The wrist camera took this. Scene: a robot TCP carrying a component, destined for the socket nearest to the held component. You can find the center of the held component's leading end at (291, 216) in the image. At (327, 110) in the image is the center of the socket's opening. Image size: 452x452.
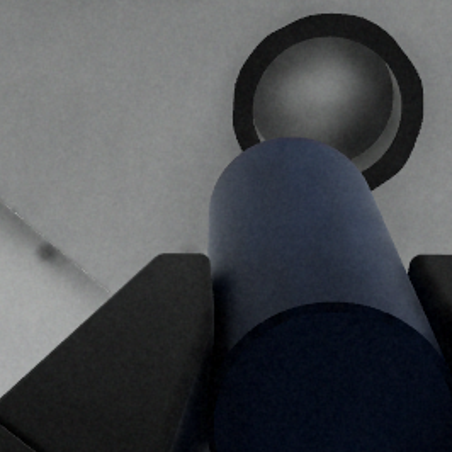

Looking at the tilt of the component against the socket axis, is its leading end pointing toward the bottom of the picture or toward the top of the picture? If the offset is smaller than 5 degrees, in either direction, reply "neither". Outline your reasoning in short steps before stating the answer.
Leading end at (291, 216)
30 mm back along its center line: (311, 318)
If it were straight, that would be at (316, 324)
The difference has a component of 5.6 px toward the top of the picture
At about 12.53 px/mm, that's 5.6 / 12.53 = 0.4 mm
Its back end leans asin(0.4 / 30) = 1° that way, so its leading end points toward the bottom of the picture
So: neither

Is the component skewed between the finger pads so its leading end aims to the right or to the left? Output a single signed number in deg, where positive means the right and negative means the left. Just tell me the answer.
2

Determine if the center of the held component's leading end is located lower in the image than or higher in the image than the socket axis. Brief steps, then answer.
Leading end at (291, 216), socket at (327, 110)
Gap along the axis ≈ 27.2 mm
Pushed straight in, it lands at (275, 152)
Its miss has a component of 43.1 px toward the bottom of the picture
Scale that way ≈ 8.48 px/mm
Offset = 43.1 / 8.48 = 5.1 mm
So: Lower

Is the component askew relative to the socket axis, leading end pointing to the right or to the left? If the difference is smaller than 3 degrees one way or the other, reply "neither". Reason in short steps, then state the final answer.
Leading end at (291, 216)
30 mm back along its center line: (311, 318)
If it were straight, that would be at (316, 324)
The difference has a component of 5.2 px to the left
At about 13.22 px/mm, that's 5.2 / 13.22 = 0.4 mm
Its back end leans asin(0.4 / 30) = 1° that way, so its leading end points to the right
So: neither

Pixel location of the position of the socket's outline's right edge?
(403, 111)

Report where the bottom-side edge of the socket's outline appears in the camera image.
(325, 183)

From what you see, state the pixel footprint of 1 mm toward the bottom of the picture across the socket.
8.5
